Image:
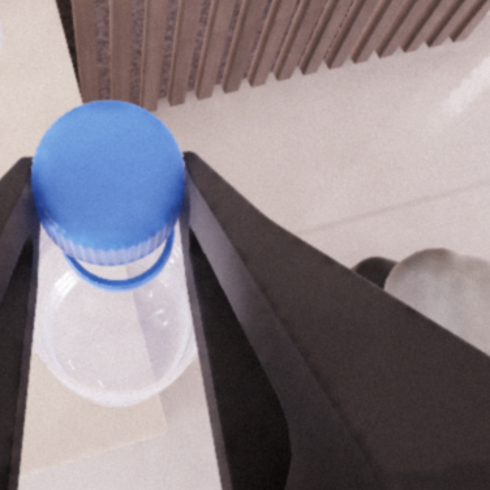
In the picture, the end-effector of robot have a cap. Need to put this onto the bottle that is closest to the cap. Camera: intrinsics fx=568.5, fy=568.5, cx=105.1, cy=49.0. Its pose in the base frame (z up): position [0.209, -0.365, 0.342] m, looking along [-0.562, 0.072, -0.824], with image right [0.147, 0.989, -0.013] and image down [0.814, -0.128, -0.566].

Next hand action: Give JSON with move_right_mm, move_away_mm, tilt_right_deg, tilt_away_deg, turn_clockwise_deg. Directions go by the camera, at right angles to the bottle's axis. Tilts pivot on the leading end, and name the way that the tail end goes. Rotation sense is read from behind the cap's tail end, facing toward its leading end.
{"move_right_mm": 1.8, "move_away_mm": 3.1, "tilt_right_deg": 0, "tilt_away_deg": 4, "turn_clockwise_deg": 0}
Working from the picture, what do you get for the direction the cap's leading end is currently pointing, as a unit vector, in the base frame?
[-0.07, 0.01, -1.00]
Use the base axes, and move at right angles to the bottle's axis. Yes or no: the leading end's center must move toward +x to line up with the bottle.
No
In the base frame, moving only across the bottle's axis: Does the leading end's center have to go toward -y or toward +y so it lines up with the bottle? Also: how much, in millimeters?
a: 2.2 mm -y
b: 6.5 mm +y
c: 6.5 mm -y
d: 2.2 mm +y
d
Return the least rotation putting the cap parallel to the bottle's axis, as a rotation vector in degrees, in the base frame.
[-1, -4, 0]
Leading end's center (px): (108, 189)
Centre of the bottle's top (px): (116, 213)
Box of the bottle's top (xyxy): [63, 163, 170, 268]
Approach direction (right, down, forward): [0.01, 0.57, 0.82]
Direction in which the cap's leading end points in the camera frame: [0.01, 0.51, 0.86]
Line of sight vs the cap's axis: 17 deg
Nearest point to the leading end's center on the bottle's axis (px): (117, 174)
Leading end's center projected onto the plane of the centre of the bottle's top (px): (109, 226)
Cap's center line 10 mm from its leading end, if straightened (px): (108, 169)
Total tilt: 4 deg
